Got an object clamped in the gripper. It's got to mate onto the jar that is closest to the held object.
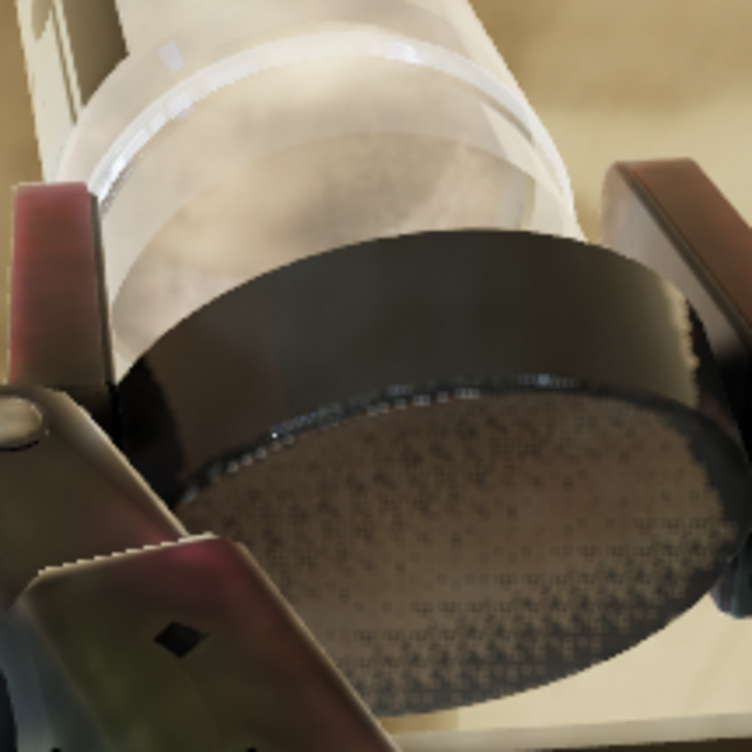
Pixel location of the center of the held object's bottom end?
(400, 425)

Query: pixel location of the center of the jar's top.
(353, 360)

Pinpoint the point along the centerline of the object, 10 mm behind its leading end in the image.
(427, 544)

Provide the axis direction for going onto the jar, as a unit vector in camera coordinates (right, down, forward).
[-0.10, -0.55, 0.83]

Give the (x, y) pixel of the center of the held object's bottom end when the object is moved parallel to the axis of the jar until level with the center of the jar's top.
(372, 347)

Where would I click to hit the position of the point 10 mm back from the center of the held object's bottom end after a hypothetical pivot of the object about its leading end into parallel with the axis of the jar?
(431, 511)

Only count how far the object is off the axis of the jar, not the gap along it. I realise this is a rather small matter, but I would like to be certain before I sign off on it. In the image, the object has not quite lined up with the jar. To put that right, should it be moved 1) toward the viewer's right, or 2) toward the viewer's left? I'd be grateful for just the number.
2

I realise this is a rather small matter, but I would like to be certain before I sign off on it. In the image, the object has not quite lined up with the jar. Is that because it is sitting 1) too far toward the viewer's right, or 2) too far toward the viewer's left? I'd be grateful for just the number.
1

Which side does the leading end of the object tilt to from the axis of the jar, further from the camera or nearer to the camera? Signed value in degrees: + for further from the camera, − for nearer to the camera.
-19

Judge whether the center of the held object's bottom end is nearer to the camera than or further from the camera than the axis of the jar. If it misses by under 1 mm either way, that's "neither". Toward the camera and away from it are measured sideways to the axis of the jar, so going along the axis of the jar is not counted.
neither

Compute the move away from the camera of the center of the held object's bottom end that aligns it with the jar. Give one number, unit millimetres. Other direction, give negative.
0.5

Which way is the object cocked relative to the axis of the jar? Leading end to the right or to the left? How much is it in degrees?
Right, 6 degrees

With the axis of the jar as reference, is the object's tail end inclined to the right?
No
